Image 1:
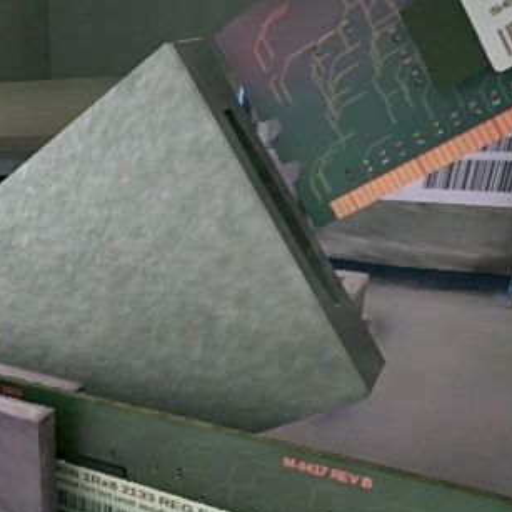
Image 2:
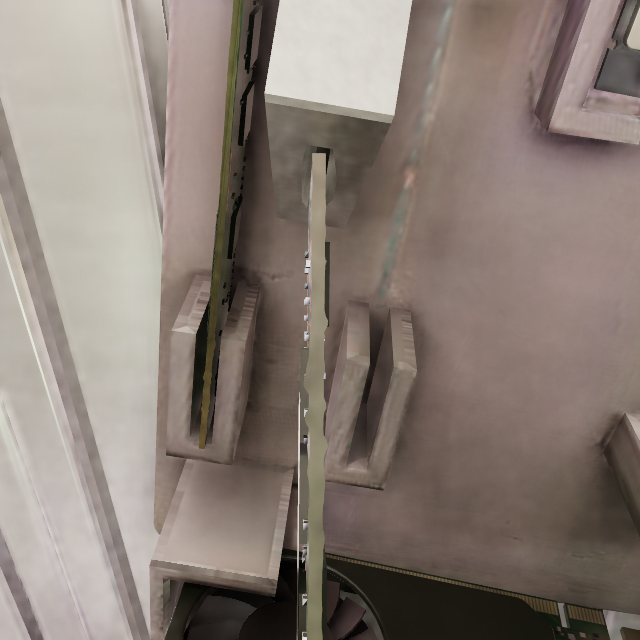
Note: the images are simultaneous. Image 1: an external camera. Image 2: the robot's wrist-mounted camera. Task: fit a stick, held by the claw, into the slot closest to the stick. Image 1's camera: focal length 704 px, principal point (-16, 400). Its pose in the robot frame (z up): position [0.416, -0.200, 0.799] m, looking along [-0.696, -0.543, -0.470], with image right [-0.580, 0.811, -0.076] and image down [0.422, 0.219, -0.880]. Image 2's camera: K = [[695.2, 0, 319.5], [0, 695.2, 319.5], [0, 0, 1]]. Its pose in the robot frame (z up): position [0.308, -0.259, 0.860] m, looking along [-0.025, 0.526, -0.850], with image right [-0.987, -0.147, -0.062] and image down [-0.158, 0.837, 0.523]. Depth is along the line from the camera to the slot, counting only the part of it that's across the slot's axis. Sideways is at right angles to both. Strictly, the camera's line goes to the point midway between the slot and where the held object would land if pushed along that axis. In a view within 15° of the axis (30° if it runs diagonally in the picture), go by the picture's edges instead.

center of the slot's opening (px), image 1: (283, 208)
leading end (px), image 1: (266, 133)
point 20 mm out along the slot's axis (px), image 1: (433, 124)
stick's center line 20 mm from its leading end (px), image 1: (422, 38)
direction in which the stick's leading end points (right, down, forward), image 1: [-0.72, 0.36, 0.60]
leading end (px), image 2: (315, 186)
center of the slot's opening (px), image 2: (318, 183)
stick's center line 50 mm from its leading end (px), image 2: (311, 616)
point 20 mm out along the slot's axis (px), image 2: (294, 333)
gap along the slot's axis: 3 mm
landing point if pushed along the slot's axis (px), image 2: (319, 162)
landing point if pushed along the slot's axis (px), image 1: (247, 145)

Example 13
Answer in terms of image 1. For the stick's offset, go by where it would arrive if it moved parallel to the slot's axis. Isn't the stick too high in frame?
Yes

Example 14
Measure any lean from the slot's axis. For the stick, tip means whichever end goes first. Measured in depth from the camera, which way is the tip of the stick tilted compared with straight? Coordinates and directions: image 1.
Toward the camera

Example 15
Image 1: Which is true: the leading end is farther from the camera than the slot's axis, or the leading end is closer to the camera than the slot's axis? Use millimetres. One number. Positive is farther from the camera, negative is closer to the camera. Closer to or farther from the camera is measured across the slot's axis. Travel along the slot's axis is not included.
0
